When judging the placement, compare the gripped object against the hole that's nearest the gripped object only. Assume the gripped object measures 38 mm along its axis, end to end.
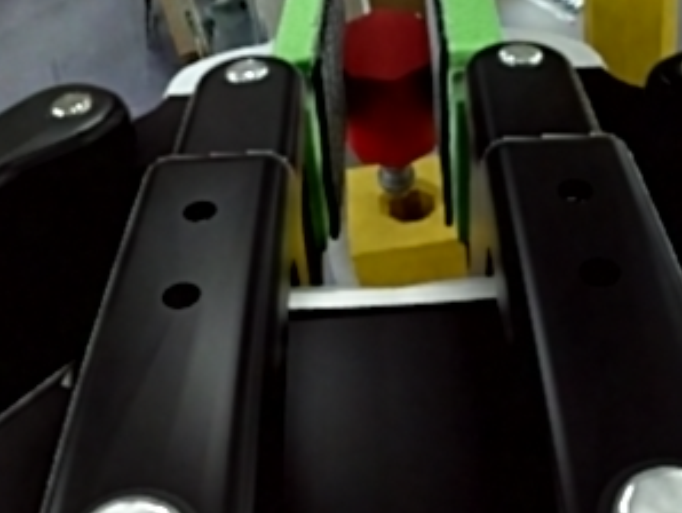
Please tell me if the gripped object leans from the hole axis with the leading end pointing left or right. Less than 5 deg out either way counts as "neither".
neither
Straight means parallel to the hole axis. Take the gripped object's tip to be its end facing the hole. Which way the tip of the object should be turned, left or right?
It should be turned to the right.
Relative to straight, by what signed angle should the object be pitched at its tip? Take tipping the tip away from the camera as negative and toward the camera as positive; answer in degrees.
+11°
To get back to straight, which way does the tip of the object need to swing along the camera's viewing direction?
Toward the camera
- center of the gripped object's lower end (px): x=397, y=191
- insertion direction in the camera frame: [0.13, 0.82, 0.56]
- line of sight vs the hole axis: 47 deg
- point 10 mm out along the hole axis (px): x=402, y=160
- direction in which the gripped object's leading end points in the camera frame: [0.05, 0.71, 0.71]
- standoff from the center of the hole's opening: 3 mm
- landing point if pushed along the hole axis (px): x=400, y=202
